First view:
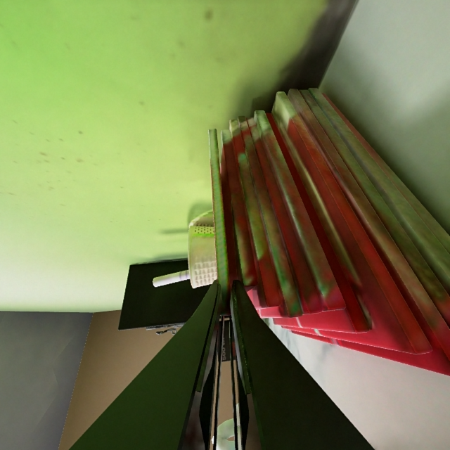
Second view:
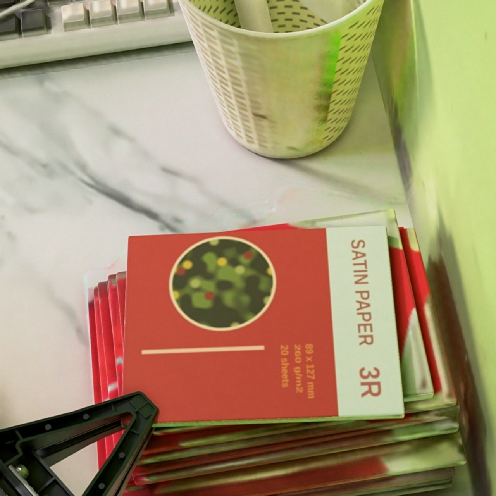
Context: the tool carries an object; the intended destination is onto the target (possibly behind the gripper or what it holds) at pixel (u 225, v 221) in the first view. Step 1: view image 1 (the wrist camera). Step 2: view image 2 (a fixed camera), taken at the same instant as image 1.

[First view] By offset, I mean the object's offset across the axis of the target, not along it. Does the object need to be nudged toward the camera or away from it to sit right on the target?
Away from it

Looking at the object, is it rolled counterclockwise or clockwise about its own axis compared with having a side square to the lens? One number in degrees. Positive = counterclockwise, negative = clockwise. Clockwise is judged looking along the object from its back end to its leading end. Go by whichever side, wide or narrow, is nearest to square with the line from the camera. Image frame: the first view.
21.3

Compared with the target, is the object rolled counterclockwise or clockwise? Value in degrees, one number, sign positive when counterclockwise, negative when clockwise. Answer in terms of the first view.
-5.7

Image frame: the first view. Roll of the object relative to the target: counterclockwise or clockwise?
Clockwise

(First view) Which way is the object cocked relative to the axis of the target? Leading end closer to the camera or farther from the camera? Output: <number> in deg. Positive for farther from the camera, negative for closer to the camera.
-1.4

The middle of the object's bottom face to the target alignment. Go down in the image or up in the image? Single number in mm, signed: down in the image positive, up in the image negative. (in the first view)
-6

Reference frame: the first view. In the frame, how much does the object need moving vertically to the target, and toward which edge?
6 mm, toward the top edge
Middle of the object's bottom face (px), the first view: (221,227)
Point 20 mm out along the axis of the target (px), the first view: (206,222)
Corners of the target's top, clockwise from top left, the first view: (220,128), (243,286), (230,299), (219,198)
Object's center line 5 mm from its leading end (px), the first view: (216,227)
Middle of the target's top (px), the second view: (278,314)
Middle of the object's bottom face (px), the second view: (259,325)
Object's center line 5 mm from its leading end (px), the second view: (259,321)
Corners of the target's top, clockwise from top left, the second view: (134,242), (394,206), (435,393), (150,432)
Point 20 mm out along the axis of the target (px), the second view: (277,298)
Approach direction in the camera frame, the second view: [0.05, 0.45, 0.89]
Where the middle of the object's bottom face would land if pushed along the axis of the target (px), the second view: (260,329)
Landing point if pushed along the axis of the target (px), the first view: (227,227)

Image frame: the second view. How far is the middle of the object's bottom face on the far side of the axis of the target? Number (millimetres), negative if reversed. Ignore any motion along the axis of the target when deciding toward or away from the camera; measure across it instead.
-8

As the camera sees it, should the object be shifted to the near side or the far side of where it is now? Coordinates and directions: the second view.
the far side

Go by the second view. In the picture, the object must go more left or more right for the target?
More right

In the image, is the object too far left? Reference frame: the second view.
Yes
